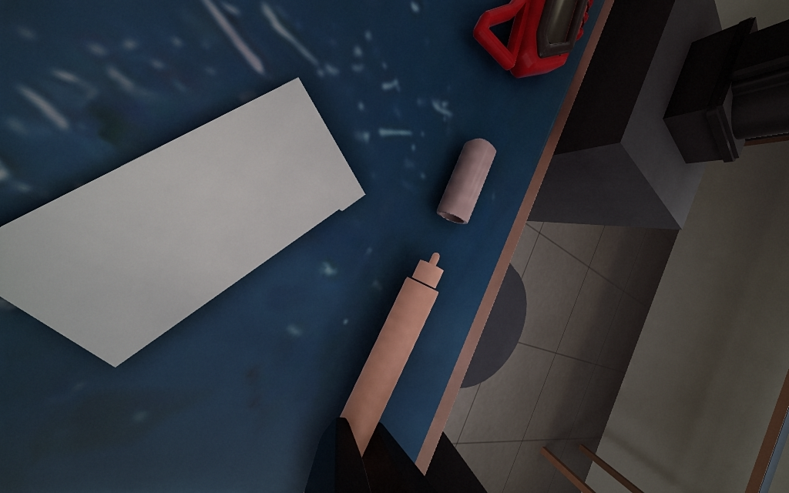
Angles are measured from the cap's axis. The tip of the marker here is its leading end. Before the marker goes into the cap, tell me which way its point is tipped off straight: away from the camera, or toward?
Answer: Away
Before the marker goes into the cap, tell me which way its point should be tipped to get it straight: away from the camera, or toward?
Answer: Toward
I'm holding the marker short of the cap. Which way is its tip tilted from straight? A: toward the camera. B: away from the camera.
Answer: B
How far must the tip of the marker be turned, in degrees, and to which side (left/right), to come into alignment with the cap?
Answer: 3 degrees, left
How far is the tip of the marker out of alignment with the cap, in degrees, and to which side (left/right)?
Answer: 3 degrees, right
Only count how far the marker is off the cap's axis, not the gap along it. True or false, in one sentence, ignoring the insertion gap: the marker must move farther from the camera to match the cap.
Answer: True, it must move farther from the camera.
